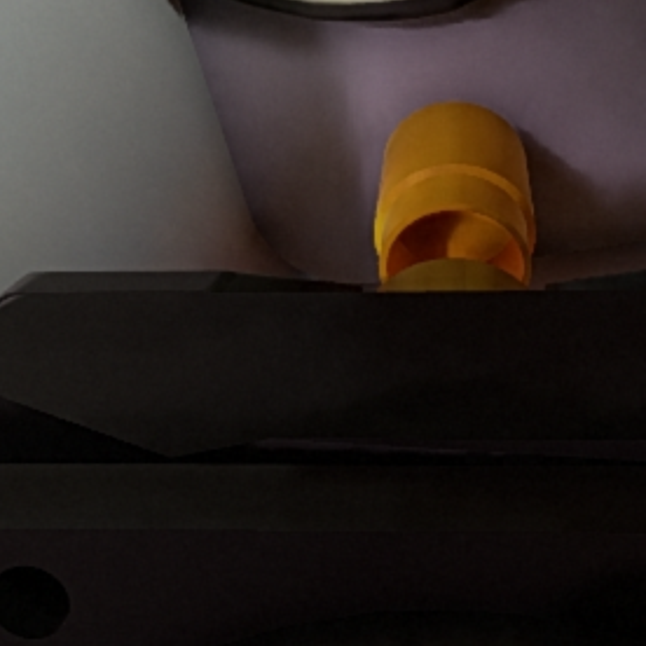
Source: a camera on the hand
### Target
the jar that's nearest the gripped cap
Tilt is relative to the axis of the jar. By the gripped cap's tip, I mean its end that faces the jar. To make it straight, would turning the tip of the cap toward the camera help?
Yes
